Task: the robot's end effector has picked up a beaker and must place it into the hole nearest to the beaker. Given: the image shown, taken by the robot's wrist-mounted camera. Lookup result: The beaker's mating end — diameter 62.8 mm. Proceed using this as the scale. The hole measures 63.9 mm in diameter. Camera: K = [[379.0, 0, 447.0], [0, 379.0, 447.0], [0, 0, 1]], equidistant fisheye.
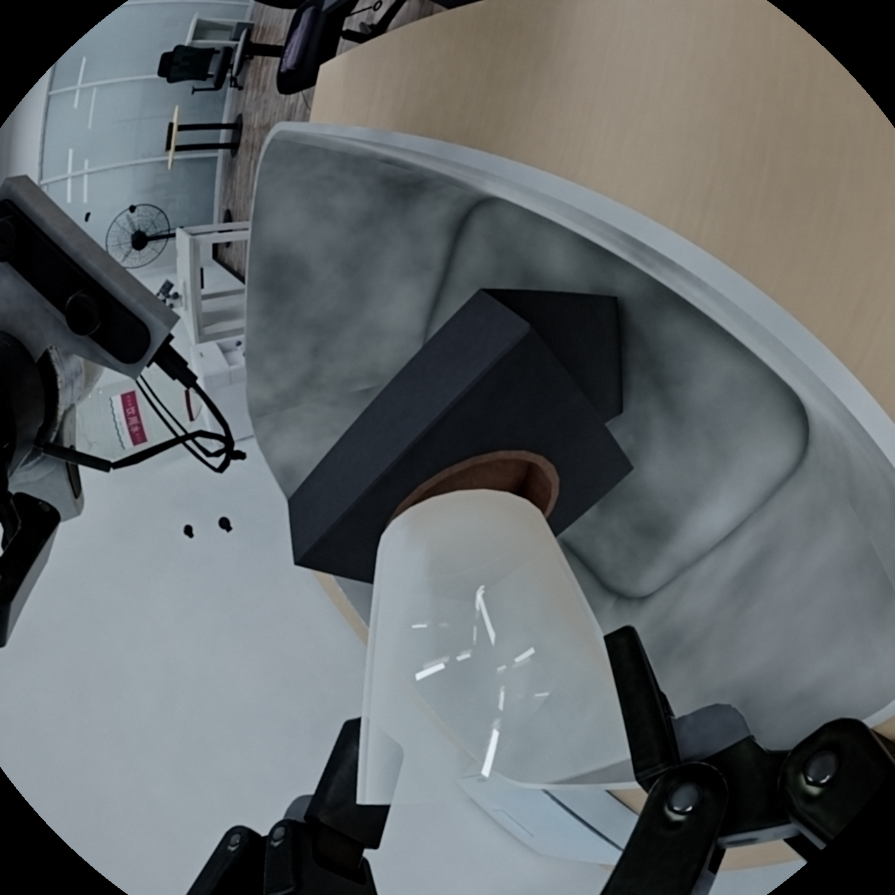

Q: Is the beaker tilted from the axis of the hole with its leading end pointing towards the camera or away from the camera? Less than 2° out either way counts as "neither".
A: Away
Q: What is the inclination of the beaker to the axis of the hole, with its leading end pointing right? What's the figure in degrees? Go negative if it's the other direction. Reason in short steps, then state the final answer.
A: Leading end at x=464, y=551
50 mm back along its center line: x=490, y=689
If it were straight, that would be at x=528, y=681
The difference has a component of 35.8 px left
At about 3.54 px/mm, that's 35.8 / 3.54 = 10.1 mm
Its back end leans asin(10.1 / 50) = 12° that way, so its leading end points right
Answer: 12
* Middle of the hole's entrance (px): x=476, y=525
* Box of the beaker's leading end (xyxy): [377, 489, 548, 595]
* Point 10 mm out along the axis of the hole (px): x=487, y=546
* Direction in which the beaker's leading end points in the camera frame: [-0.12, -0.60, 0.79]
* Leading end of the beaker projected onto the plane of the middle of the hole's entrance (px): x=455, y=531
